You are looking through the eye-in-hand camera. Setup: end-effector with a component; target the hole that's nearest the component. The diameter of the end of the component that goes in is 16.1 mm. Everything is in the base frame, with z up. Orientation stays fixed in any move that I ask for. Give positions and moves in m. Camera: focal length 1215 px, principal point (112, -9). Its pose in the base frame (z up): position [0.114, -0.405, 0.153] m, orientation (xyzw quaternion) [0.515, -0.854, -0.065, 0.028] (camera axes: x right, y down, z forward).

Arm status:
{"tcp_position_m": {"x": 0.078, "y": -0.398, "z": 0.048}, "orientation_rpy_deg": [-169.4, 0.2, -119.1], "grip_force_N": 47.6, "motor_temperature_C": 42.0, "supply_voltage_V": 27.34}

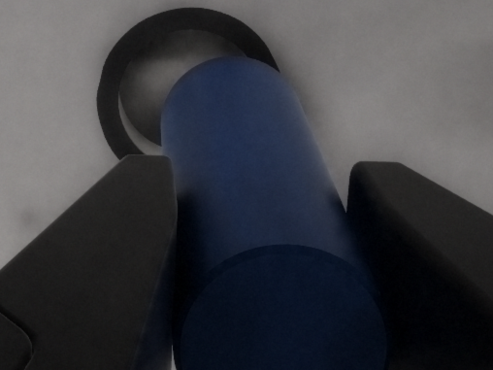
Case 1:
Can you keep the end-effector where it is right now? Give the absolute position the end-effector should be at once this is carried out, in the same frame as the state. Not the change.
{"x": 0.078, "y": -0.398, "z": 0.048}
